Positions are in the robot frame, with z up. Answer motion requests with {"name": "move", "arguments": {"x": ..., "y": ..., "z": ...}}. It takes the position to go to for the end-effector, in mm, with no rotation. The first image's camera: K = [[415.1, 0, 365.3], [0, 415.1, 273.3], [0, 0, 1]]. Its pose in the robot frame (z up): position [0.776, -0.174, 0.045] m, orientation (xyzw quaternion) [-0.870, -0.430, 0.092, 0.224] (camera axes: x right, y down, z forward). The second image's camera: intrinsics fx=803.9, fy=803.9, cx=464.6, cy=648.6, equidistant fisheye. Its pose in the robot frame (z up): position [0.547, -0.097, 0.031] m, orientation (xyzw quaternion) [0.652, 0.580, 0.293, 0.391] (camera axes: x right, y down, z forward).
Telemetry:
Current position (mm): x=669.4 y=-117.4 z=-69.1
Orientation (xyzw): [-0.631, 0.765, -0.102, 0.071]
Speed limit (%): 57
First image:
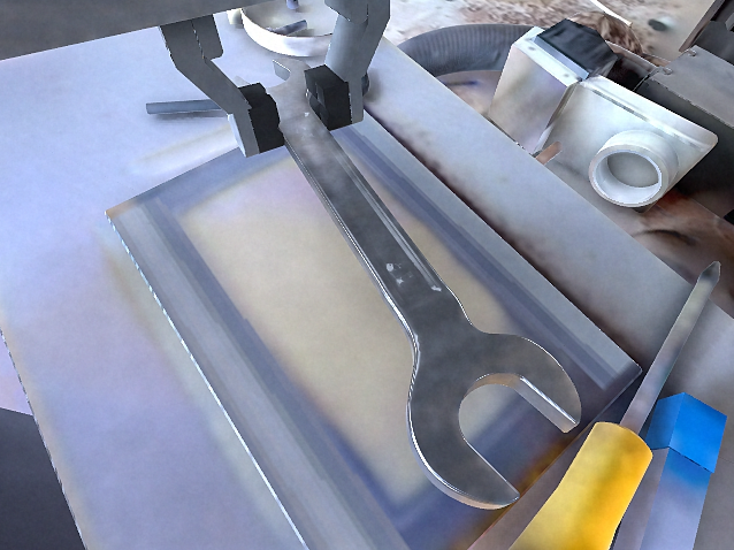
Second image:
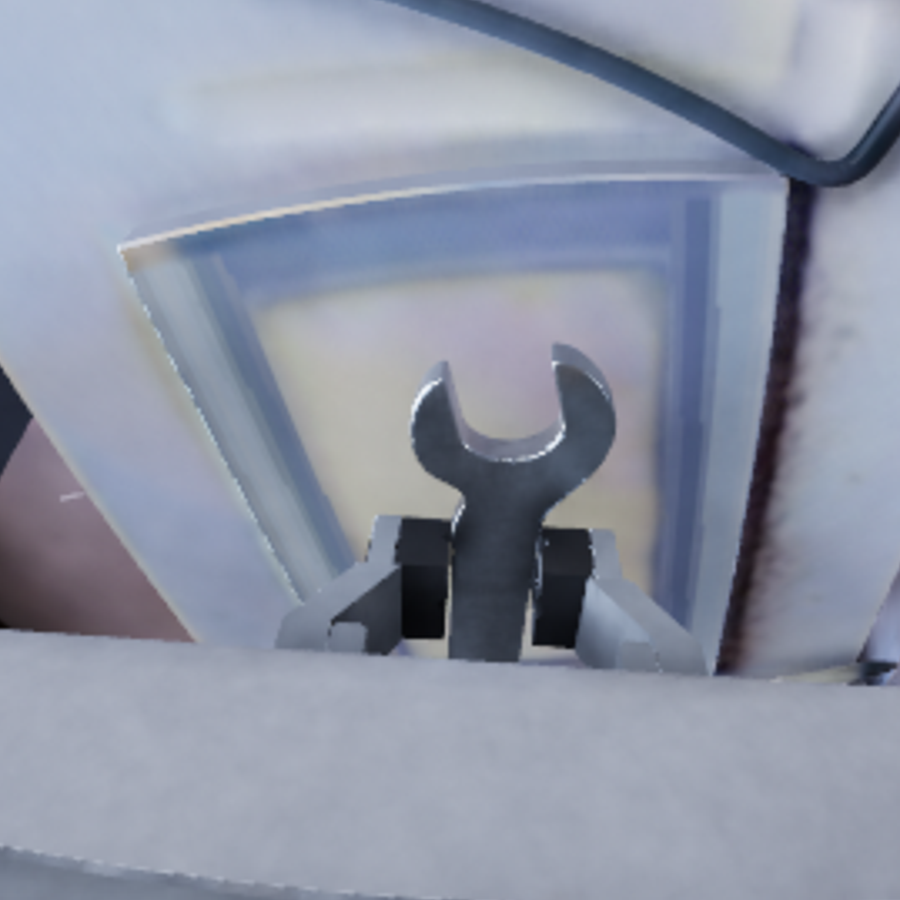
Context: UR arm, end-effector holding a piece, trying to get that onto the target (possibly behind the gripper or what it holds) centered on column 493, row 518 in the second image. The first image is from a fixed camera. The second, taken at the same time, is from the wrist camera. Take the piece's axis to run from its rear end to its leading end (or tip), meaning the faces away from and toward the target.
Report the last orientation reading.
[-0.631, 0.765, -0.102, 0.071]
